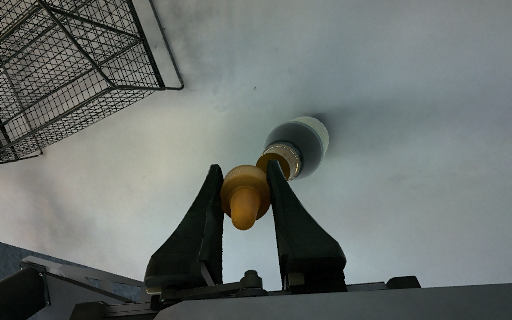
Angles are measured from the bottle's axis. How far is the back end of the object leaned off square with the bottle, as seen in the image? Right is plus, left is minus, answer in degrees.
19°
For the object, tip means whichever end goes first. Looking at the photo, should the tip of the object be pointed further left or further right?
It should be pointed further right.
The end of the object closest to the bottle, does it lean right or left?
It leans left.
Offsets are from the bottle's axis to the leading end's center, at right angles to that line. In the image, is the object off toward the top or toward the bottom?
Bottom
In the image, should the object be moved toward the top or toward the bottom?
Top
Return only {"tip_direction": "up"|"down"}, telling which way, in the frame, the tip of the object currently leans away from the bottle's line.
{"tip_direction": "up"}
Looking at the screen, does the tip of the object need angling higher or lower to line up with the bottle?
Lower
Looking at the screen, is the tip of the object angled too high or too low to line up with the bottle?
Too high
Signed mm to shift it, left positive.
-11 mm
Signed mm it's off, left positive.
11 mm
